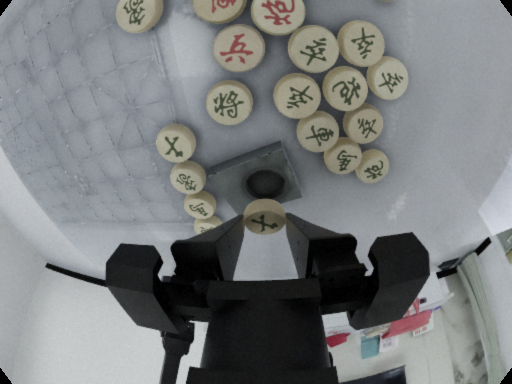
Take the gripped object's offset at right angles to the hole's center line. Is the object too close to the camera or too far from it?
Too far
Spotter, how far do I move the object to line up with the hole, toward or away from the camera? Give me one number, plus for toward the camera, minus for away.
+5.2 mm
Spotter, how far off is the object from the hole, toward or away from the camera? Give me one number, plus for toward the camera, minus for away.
-5.2 mm
